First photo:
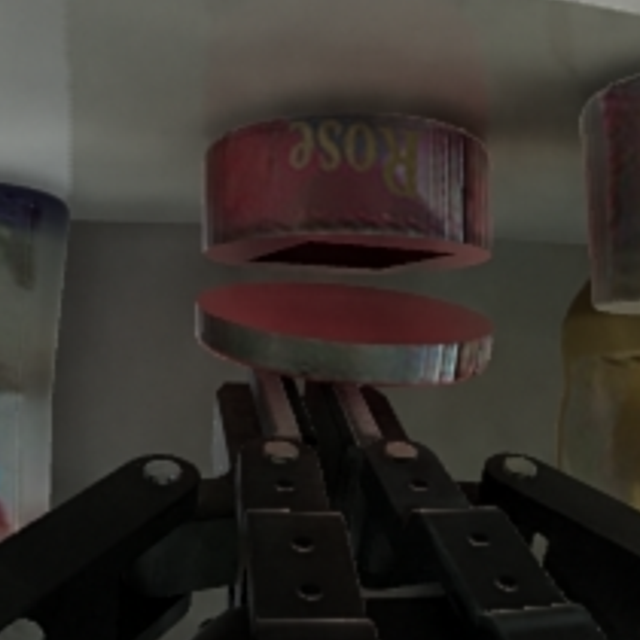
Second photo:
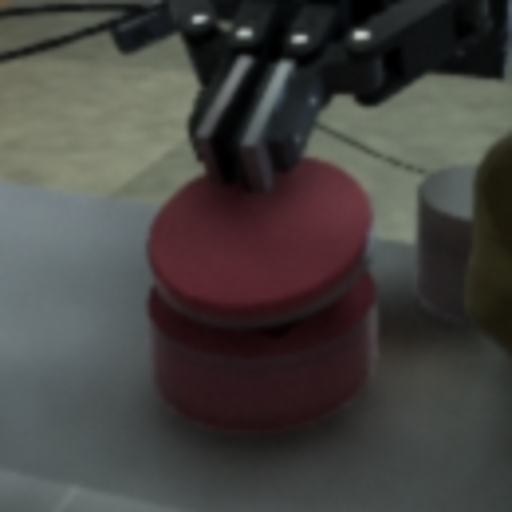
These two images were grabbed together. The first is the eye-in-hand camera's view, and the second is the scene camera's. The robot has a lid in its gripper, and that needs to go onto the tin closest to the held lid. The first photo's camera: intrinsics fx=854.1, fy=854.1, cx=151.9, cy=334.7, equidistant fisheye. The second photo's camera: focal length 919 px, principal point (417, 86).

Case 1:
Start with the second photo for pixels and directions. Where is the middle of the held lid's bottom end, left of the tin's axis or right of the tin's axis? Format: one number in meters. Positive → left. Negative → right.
-0.0006

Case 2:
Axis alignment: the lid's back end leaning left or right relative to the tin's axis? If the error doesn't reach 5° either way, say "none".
Left

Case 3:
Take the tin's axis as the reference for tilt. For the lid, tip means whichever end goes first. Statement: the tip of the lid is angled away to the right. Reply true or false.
true

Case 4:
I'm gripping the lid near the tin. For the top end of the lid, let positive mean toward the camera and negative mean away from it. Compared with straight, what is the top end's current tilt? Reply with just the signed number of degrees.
14

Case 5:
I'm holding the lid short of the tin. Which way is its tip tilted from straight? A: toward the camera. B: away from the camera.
B

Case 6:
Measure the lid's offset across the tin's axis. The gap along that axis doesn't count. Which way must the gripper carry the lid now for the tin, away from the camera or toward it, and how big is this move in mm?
Toward the camera, 6.5 mm.

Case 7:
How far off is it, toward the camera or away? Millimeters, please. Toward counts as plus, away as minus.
-6.5 mm
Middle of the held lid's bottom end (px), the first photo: (345, 308)
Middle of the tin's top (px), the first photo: (347, 257)
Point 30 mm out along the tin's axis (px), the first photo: (346, 390)
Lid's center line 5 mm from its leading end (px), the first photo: (343, 330)
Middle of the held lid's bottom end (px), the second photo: (264, 243)
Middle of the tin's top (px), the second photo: (263, 290)
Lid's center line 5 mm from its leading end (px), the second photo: (262, 230)
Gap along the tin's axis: 0.0121 m
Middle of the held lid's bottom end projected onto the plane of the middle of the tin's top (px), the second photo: (265, 279)
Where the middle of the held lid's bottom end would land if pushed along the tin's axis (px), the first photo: (345, 253)

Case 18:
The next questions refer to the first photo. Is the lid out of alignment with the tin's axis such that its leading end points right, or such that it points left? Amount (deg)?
Right, 5°

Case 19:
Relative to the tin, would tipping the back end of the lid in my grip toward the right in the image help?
Yes
